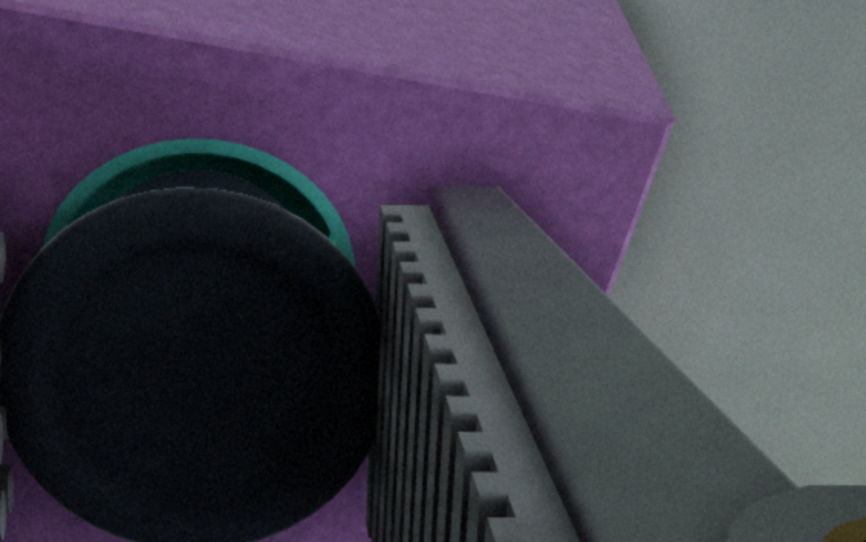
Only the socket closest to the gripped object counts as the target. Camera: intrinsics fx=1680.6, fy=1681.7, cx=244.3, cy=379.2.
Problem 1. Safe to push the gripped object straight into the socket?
Not yet. Swing the gripped object's back end 8° away from the camera, pivoting on its leading end. Move the gripped object 2 mm away from the camera. Then push it straight in.

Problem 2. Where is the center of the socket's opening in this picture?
(197, 281)

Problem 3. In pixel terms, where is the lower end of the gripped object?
(197, 276)

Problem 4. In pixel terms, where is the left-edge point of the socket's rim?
(54, 277)

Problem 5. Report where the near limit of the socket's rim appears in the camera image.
(201, 152)

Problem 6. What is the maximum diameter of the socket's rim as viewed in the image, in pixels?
286

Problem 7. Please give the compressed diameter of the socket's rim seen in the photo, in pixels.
243

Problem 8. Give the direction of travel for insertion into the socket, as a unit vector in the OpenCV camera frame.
[-0.01, -0.57, 0.82]

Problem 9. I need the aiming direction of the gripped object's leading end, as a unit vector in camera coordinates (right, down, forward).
[0.00, -0.45, 0.89]

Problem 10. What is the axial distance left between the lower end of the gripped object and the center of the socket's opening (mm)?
2

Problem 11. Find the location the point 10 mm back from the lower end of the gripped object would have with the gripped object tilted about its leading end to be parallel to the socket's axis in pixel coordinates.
(195, 354)
